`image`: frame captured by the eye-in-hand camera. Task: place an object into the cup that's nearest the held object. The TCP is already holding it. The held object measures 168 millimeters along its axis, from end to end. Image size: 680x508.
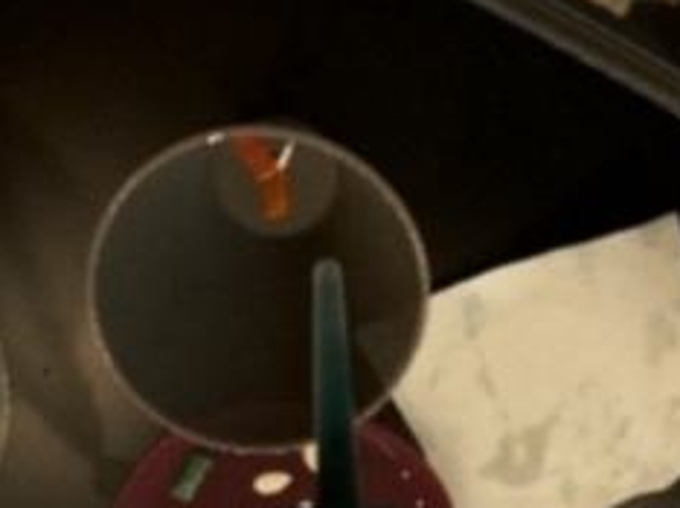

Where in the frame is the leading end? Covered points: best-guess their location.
(327, 270)

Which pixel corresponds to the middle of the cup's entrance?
(256, 300)

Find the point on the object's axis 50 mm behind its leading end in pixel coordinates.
(330, 338)

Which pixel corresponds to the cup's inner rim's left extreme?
(93, 293)

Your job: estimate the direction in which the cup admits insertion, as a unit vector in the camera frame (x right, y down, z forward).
[-0.11, -0.33, 0.94]

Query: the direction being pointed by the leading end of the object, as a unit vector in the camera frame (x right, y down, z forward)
[-0.10, -0.34, 0.94]

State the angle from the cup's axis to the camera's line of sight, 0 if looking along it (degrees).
20°

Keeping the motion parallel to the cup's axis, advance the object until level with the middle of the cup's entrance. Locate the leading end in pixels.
(327, 270)

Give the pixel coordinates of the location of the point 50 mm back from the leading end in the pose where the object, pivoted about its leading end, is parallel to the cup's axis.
(332, 336)

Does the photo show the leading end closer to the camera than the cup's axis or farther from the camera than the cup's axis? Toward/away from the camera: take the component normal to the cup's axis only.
Closer
